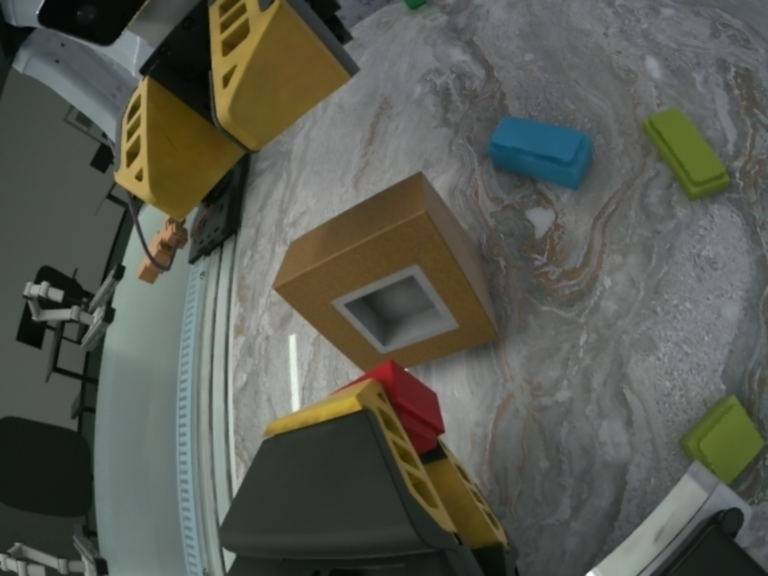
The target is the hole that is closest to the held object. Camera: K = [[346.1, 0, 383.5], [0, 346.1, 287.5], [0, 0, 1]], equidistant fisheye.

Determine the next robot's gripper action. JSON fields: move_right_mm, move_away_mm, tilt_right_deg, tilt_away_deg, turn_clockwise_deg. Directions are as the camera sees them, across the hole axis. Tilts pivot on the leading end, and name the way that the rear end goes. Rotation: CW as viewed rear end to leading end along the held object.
{"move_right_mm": 4.0, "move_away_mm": -7.7, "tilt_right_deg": -7, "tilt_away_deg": 6, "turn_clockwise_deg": 7}
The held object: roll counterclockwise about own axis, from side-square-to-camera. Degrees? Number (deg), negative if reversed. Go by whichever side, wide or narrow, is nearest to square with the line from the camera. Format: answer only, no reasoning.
35
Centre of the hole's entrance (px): (397, 315)
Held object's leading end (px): (384, 395)
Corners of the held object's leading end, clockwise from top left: (328, 394), (391, 358), (437, 394), (379, 423)
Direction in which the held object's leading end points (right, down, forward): [-0.08, -0.59, 0.81]
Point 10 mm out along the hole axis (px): (396, 331)
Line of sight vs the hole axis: 47°
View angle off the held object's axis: 54°
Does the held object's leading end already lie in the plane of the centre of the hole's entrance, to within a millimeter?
No
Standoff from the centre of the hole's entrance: 37.7 mm
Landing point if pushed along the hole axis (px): (388, 325)
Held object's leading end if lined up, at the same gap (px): (395, 385)
